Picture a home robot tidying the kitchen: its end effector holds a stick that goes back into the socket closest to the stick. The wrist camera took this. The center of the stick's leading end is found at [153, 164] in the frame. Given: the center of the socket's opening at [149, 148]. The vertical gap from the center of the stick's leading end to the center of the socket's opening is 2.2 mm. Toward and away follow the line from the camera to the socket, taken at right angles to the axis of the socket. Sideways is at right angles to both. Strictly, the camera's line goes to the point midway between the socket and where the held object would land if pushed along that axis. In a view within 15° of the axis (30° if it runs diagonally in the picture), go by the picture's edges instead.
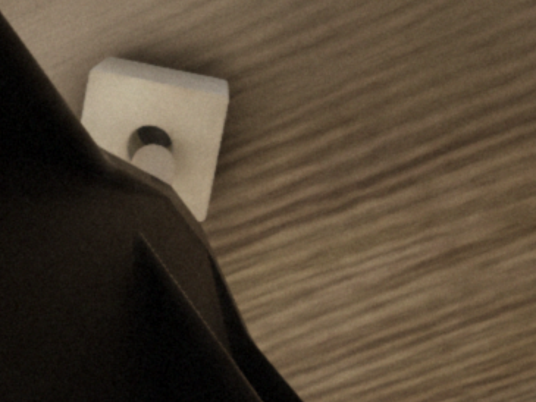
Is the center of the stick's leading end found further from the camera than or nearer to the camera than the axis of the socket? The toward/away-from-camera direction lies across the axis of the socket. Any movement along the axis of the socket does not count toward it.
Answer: Further
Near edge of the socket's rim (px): [157, 127]
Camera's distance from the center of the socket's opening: 11.2 cm
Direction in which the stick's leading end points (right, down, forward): [0.05, -0.26, 0.97]
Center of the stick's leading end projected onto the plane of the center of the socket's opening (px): [155, 160]
